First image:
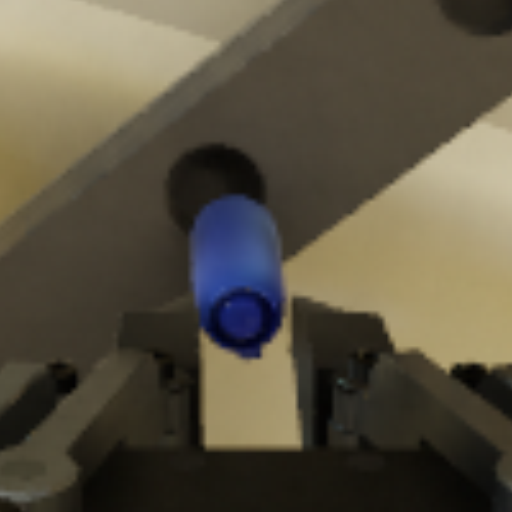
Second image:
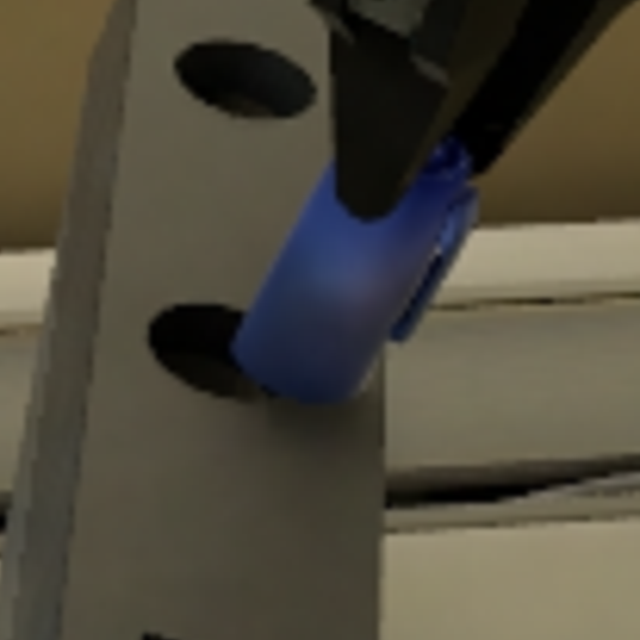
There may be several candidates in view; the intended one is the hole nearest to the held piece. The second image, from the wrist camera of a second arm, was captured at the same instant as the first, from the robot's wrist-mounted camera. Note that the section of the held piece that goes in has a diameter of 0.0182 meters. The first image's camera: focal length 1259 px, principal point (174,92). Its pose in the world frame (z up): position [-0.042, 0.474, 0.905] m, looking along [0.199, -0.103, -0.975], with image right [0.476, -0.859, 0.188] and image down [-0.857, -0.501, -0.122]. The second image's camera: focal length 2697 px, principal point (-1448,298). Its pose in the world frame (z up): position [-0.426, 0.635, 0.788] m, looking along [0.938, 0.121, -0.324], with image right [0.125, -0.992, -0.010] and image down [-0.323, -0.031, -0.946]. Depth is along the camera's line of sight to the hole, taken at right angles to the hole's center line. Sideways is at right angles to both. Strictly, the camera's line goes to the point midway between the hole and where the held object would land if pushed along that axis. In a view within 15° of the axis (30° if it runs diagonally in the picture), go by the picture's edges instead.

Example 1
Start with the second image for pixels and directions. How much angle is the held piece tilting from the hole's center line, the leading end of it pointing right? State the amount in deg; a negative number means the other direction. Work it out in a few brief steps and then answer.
Leading end at (297,364)
20 mm back along its center line: (350,268)
If it were straight, that would be at (349,269)
The difference has a component of 0.0 px right
At about 7.9 px/mm, that's 0.0 / 7.9 = 0.0 mm
Its tail end leans asin(0.0 / 20) = 0° that way
So: 0
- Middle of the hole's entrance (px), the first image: (214,193)
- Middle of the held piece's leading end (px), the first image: (234,235)
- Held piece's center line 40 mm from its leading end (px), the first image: (241,312)
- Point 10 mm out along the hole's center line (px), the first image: (214,209)
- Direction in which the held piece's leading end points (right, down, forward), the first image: [0.01, -0.24, 0.97]
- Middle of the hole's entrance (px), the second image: (224,351)
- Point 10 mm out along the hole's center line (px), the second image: (248,304)
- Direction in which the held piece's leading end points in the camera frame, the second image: [0.05, 0.73, 0.68]
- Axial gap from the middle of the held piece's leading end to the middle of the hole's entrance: 2.5 mm
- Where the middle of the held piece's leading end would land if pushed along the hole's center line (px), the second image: (291,376)
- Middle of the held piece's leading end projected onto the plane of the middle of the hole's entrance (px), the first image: (234,231)
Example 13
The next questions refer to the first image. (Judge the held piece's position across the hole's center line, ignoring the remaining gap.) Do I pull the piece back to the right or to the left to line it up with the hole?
left
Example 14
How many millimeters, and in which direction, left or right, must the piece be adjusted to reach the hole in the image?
4.0 mm, left
